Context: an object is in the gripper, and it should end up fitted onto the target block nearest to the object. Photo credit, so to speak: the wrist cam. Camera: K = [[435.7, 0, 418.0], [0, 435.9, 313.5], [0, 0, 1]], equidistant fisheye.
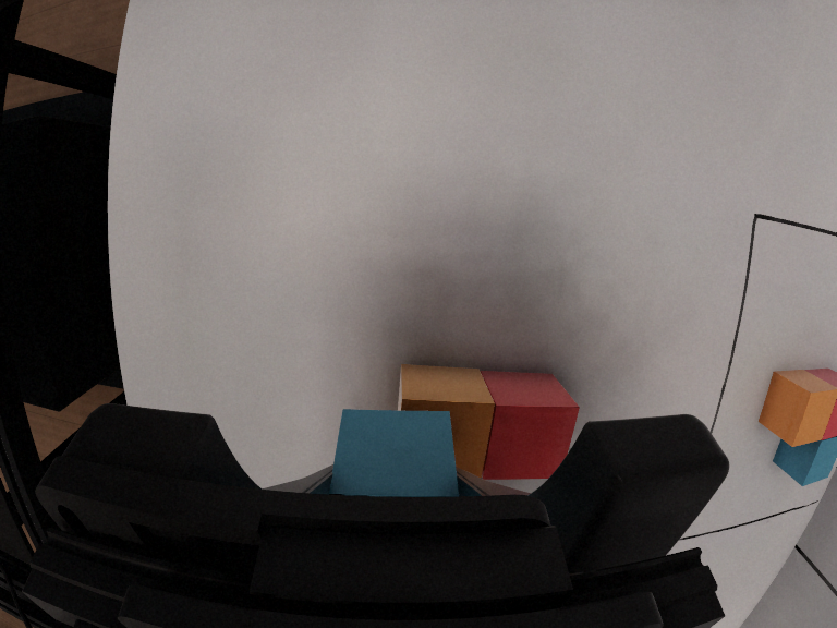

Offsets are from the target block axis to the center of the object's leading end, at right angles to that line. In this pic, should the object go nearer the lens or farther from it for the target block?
Farther

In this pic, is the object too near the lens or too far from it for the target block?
Too near

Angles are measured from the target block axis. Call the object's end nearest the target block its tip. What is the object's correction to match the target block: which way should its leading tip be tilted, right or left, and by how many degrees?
Left, 2 degrees

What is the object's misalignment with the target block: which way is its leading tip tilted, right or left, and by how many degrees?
Right, 2 degrees

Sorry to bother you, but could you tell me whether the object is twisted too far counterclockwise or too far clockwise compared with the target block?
Counterclockwise

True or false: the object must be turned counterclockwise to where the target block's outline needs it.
False

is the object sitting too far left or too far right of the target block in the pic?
too far left

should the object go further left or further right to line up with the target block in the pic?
further right

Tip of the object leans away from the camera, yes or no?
No

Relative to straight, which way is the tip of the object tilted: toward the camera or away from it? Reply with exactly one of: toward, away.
toward

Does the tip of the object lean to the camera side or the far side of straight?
It leans to the camera side, by 14°.
